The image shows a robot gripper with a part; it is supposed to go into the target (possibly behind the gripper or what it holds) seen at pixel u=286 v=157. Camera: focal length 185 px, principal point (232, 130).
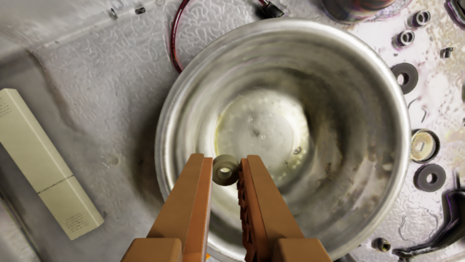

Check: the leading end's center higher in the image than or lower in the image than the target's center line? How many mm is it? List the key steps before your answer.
Leading end at (225, 167), target at (286, 157)
Gap along the axis ≈ 34.0 mm
Pushed straight in, it lands at (225, 146)
Its miss has a component of 11.8 px up in the image
Scale that way ≈ 1.83 px/mm
Offset = 11.8 / 1.83 = 6.4 mm
=> 6.4 mm higher

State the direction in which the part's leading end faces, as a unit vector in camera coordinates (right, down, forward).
[-0.04, -0.35, 0.94]

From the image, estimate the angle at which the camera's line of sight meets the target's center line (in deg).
24

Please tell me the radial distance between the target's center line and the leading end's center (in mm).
33.7
